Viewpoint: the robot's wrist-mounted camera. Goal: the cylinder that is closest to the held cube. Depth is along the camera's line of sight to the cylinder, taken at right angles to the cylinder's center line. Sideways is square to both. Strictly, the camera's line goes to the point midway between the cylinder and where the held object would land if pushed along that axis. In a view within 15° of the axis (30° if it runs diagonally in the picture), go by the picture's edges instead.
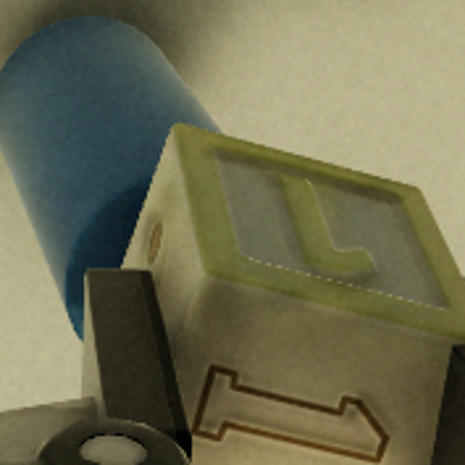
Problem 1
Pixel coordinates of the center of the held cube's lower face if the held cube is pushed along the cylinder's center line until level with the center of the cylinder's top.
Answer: (227, 228)

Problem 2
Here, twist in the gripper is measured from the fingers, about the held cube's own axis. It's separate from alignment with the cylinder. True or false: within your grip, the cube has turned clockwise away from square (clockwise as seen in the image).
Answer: True

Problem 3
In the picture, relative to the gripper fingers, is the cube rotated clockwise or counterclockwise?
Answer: It's rotated clockwise.

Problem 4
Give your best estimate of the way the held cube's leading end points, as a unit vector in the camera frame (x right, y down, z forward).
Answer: [-0.02, -0.41, 0.91]

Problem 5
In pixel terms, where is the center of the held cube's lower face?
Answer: (253, 267)

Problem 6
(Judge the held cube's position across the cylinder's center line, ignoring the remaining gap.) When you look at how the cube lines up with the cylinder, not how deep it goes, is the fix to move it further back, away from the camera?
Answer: Yes

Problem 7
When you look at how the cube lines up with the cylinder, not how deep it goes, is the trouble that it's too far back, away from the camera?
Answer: No

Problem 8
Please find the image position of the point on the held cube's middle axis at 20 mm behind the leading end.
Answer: (283, 371)

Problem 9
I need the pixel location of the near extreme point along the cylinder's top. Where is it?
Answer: (126, 189)

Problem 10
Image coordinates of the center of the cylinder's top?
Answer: (183, 281)

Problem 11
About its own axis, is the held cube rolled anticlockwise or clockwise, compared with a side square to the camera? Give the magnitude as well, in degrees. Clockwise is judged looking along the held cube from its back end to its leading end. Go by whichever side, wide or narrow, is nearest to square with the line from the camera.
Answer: 33° clockwise

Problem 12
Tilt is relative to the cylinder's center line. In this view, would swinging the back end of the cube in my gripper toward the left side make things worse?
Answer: Yes

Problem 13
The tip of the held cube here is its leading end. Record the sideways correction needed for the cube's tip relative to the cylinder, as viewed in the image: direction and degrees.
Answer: Left, 9°

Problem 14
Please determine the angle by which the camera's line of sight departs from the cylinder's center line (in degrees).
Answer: 32
